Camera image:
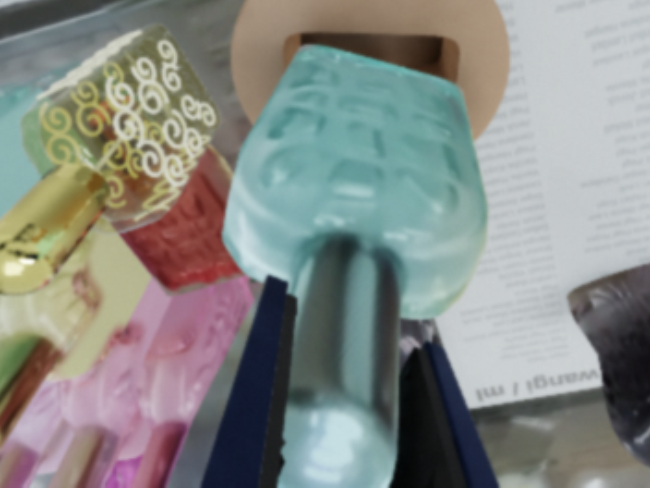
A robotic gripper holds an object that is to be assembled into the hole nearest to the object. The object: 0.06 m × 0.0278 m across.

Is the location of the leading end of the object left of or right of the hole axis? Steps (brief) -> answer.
Leading end at (374, 94), hole at (371, 73)
Gap along the axis ≈ 5.6 mm
Pushed straight in, it lands at (374, 86)
Its miss has a component of 3.5 px right
Scale that way ≈ 2.74 px/mm
Offset = 3.5 / 2.74 = 1.3 mm
Answer: right
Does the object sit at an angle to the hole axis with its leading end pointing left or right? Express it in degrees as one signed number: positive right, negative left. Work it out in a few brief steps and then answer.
Leading end at (374, 94)
50 mm back along its center line: (360, 187)
If it were straight, that would be at (373, 190)
The difference has a component of 13.4 px left
At about 3.92 px/mm, that's 13.4 / 3.92 = 3.4 mm
Its tail end leans asin(3.4 / 50) = 4° that way, so its leading end points right
Answer: 4
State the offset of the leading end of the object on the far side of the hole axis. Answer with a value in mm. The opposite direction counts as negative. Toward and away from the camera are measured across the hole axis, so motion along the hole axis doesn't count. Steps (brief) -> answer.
Leading end at (374, 94), hole at (371, 73)
Gap along the axis ≈ 5.6 mm
Pushed straight in, it lands at (374, 86)
Its miss has a component of 13.5 px away from the camera
Scale that way ≈ 2.44 px/mm
Offset = 13.5 / 2.44 = 5.5 mm
Answer: 5.5
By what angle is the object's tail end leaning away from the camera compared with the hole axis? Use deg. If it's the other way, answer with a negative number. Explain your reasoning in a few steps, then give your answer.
Leading end at (374, 94)
50 mm back along its center line: (360, 187)
If it were straight, that would be at (373, 190)
The difference has a component of 2.5 px toward the camera
At about 3.12 px/mm, that's 2.5 / 3.12 = 0.8 mm
Its tail end leans asin(0.8 / 50) = 1° that way, so its leading end points away from the camera
Answer: -1
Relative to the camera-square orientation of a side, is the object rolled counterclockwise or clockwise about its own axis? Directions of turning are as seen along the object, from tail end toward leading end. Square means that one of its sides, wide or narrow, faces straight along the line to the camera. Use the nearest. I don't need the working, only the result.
clockwise
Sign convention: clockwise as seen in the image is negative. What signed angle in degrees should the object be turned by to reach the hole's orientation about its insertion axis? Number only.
14
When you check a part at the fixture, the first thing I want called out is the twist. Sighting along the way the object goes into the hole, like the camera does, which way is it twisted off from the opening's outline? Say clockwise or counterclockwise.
clockwise
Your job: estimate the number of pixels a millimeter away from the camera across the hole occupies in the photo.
2.5
